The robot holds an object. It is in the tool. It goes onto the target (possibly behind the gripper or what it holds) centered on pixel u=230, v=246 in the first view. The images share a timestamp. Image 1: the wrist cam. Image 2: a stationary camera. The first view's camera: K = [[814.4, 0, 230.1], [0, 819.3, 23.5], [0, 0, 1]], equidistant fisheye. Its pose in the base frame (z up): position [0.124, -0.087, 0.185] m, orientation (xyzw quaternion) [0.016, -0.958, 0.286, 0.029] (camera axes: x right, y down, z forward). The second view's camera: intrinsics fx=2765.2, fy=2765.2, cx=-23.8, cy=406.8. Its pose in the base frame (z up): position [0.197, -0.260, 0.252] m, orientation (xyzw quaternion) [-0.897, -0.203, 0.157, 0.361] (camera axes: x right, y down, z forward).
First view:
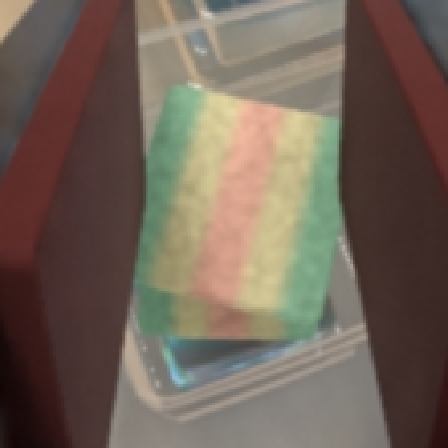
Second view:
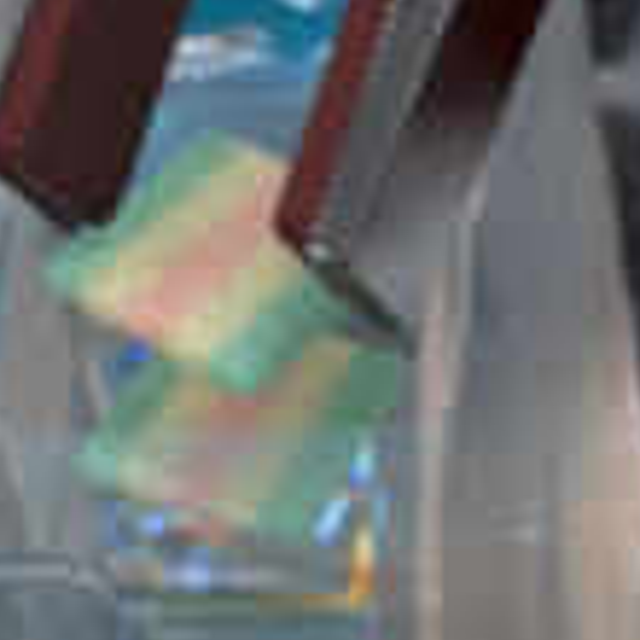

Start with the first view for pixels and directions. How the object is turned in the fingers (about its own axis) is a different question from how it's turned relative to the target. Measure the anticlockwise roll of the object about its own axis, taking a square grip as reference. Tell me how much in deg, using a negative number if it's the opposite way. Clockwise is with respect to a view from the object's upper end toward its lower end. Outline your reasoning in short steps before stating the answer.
Across its lower end, its midline runs from (143, 181) to (339, 227)
Square in the fingers, that would run from (138, 205) to (341, 203)
So it's rolled about 15° clockwise
Final answer: -15

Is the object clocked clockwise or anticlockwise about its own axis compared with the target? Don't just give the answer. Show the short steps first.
Across its lower end, its midline runs from (143, 181) to (339, 227)
Matched to the target, that would run from (138, 203) to (341, 205)
So it's rolled about 13° clockwise
Final answer: Clockwise

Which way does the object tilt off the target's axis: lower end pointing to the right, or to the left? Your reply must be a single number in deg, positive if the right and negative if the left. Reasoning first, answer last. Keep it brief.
Lower end at (240, 205)
10 mm back along its center line: (240, 166)
If it were straight, that would be at (248, 166)
The difference has a component of 7.5 px to the left
At about 11.04 px/mm, that's 7.5 / 11.04 = 0.7 mm
Its upper end leans asin(0.7 / 10) = 4° that way, so its lower end points to the right
Final answer: 4

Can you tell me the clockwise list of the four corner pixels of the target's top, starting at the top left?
(146, 158), (315, 165), (320, 337), (136, 332)

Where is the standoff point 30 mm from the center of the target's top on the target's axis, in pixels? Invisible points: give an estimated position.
(252, 138)

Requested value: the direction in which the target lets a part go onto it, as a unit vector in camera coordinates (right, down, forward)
[-0.06, 0.55, 0.83]

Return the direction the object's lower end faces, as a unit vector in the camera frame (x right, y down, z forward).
[0.00, 0.55, 0.83]

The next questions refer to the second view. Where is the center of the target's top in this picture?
(242, 404)

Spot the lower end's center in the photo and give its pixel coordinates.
(230, 271)

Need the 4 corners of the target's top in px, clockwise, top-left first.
(185, 291), (412, 350), (305, 529), (69, 460)

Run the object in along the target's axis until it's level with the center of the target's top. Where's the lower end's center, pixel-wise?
(242, 402)

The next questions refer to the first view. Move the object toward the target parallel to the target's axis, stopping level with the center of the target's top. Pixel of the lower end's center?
(230, 248)

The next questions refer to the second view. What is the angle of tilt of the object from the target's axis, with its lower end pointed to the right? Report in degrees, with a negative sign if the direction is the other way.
-3

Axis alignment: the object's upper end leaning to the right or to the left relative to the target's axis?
Right
